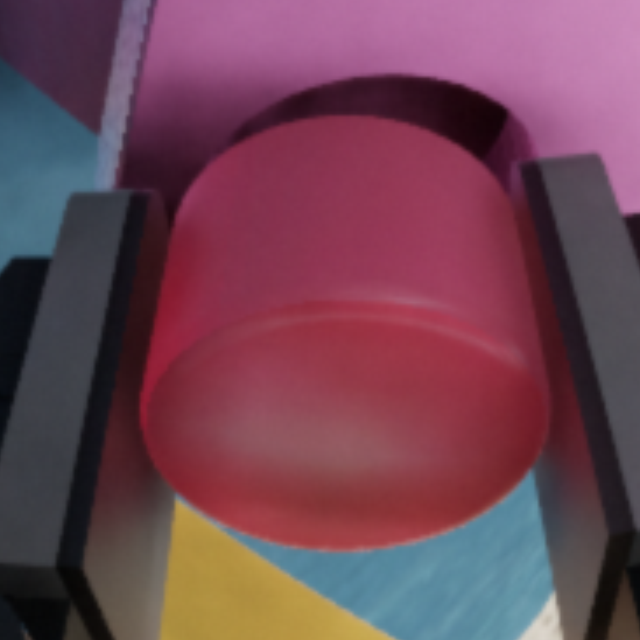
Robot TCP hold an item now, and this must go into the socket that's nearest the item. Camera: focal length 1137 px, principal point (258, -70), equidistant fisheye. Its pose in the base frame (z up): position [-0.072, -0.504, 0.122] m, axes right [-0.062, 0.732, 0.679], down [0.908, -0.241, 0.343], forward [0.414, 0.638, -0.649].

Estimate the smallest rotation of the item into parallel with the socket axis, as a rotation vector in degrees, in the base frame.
[-6, 6, 6]
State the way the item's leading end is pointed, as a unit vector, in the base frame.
[0.00, 0.72, -0.69]
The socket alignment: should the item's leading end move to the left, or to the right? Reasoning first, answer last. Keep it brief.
Leading end at (345, 259), socket at (371, 208)
Gap along the axis ≈ 5.5 mm
Pushed straight in, it lands at (338, 211)
Its miss has a component of 32.5 px to the left
Scale that way ≈ 11.38 px/mm
Offset = 32.5 / 11.38 = 2.9 mm
Answer: Right
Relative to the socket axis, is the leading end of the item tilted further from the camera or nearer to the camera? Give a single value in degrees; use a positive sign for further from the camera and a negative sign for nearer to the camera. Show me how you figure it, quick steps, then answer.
If it were straight, the item would be seen about 50° from end-on
It's seen about 41° from end-on
Its back end leans 50 - 41 = 9° nearer to the camera, so its leading end points further from the camera
Answer: +9
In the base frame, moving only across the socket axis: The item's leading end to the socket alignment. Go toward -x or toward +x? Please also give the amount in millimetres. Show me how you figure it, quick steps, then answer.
Move to the right ≈ 2.9 mm, along [-0.22, 0.73, 0.65]
Move further from the camera ≈ 0.1 mm, along [0.96, 0.26, 0.03]
x: 2.9 × -0.22 + 0.1 × 0.96 = -0.5 mm
Answer: 0.5 mm -x
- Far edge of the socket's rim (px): (384, 312)
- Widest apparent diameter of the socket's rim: 351 px
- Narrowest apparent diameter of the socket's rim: 236 px
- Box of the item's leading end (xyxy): [170, 115, 518, 377]
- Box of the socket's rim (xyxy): [195, 75, 542, 315]
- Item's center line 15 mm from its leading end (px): (345, 388)
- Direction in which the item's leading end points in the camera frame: [0.06, -0.41, 0.91]
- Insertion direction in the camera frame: [-0.04, -0.54, 0.84]
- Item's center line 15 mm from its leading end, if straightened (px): (364, 406)
